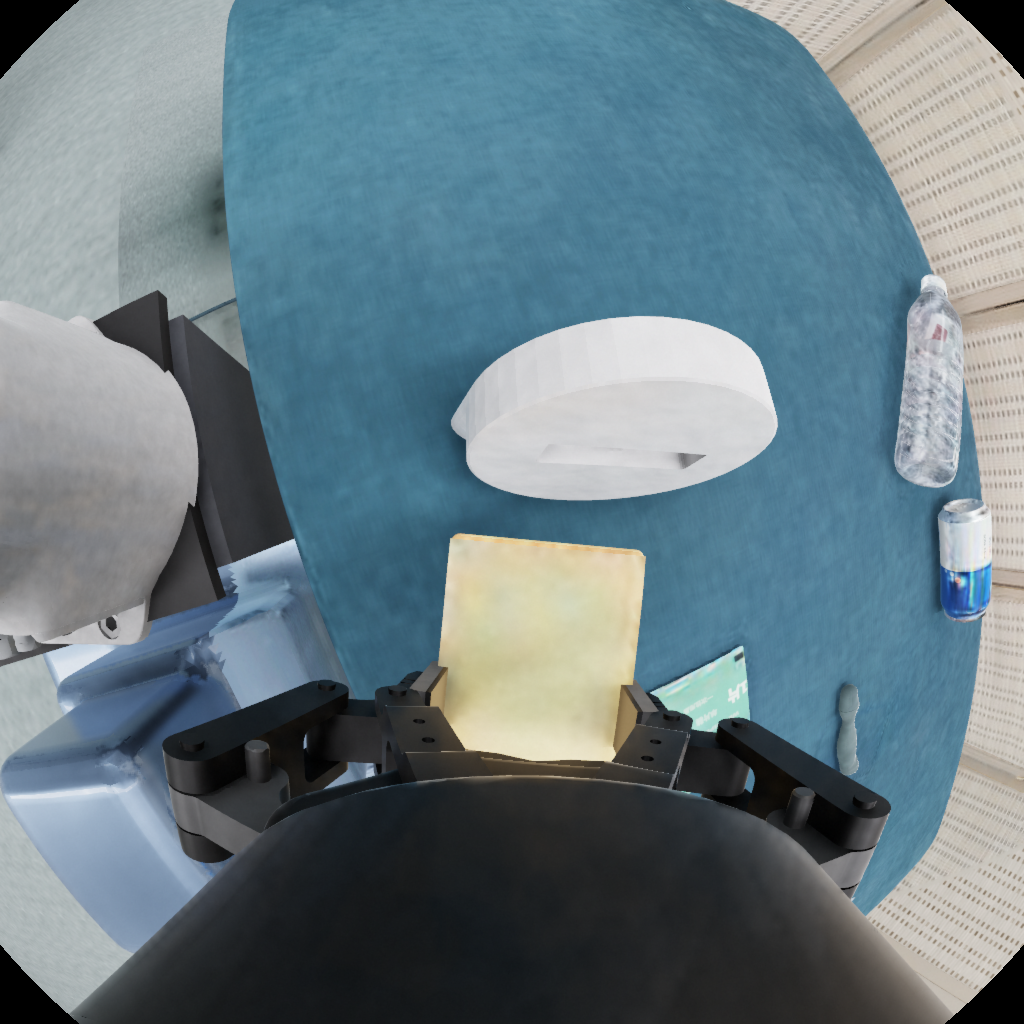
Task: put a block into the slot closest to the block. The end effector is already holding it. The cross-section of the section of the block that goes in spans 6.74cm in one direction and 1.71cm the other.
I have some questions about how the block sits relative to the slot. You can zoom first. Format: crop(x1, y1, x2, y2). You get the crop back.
crop(170, 310, 670, 810)
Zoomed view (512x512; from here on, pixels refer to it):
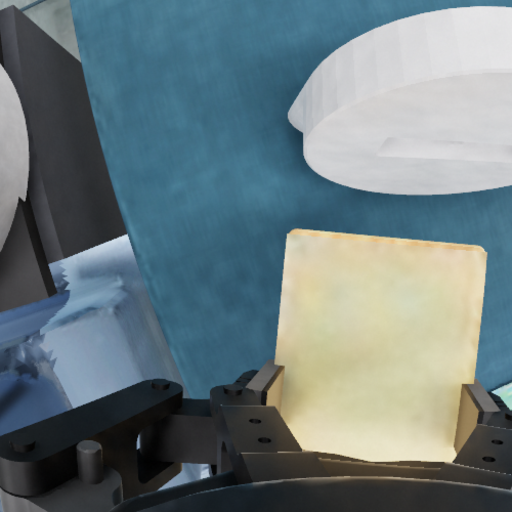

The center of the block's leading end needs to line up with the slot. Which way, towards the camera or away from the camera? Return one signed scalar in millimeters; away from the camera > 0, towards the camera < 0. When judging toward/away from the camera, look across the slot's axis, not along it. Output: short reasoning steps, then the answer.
Leading end at x=387, y=236, slot at x=465, y=151
Gap along the axis ≈ 32.6 mm
Pushed straight in, it lands at x=381, y=148
Its miss has a component of 11.1 px towards the camera
Scale that way ≈ 0.94 px/mm
Offset = 11.1 / 0.94 = 11.8 mm
Answer: +11.8

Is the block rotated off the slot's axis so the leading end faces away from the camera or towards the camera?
towards

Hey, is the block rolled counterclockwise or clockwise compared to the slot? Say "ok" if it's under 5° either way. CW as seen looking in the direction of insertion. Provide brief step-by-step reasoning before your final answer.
Across its leading end, its midline runs from x=294, y=227 to x=480, y=245
Matched to the slot, that would run from x=293, y=225 to x=472, y=246
So it's rolled about 16° counterclockwise
Answer: counterclockwise

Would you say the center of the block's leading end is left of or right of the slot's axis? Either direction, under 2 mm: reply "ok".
left

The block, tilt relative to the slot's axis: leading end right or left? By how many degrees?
right, 10°

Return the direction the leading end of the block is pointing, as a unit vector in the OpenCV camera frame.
[0.10, -0.99, 0.12]

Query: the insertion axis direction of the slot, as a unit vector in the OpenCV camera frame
[-0.05, -0.97, 0.25]
